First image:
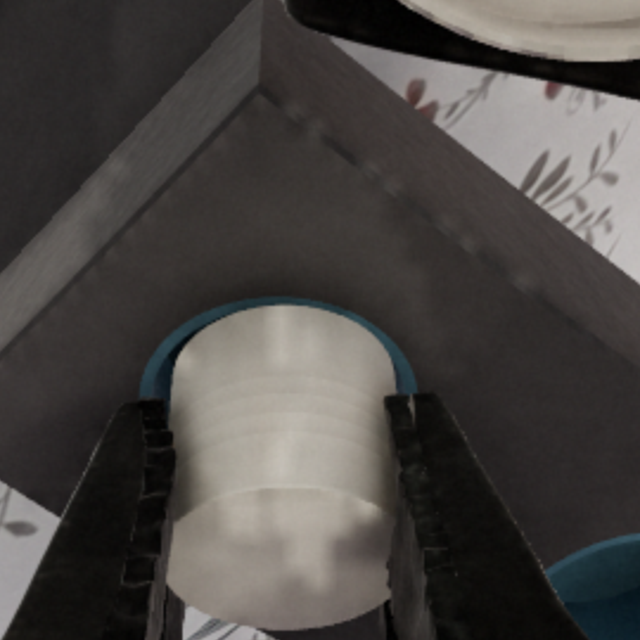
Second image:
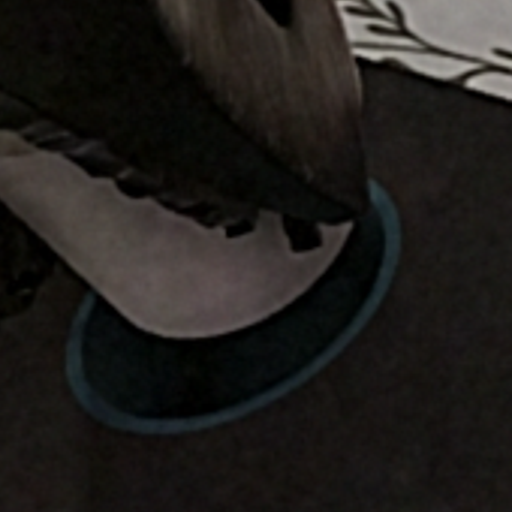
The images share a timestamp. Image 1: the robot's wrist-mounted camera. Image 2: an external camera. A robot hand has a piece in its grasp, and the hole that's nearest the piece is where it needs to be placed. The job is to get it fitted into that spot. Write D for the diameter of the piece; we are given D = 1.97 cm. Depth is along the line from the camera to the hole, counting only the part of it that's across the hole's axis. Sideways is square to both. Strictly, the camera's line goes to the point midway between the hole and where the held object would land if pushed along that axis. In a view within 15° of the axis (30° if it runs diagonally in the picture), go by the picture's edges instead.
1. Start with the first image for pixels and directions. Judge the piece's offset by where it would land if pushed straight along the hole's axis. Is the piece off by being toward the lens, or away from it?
Toward the lens, 4.5 mm.
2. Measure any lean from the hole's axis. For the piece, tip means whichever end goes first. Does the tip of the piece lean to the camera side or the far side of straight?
It leans to the camera side, by 7°.
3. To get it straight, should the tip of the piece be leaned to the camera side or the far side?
Lean it 7° to the far side.
